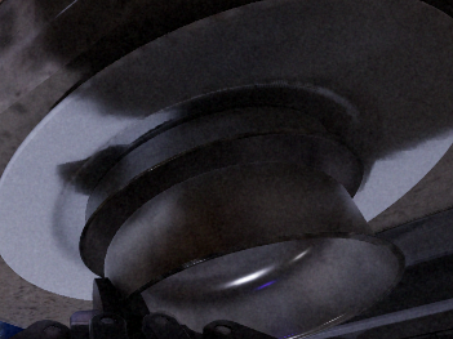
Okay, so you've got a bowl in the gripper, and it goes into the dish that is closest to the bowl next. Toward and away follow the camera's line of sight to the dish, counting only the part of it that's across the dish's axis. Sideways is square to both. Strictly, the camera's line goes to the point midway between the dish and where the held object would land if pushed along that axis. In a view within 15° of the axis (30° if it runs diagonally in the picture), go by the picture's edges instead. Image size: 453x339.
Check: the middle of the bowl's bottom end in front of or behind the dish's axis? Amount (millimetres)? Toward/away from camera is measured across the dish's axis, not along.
In front, 16.6 mm

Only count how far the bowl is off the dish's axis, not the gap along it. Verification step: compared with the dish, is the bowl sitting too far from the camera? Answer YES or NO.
NO

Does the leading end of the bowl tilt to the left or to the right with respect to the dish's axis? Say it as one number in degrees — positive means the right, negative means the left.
-1

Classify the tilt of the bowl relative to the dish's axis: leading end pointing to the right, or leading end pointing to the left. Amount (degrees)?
Left, 1°

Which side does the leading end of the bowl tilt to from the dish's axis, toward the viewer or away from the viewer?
Away

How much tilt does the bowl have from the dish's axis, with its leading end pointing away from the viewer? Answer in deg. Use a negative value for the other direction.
5
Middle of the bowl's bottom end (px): [210, 235]
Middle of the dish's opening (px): [207, 232]
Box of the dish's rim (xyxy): [84, 135, 355, 286]
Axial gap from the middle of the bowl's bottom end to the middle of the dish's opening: 11.1 mm
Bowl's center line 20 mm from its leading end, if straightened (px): [222, 273]
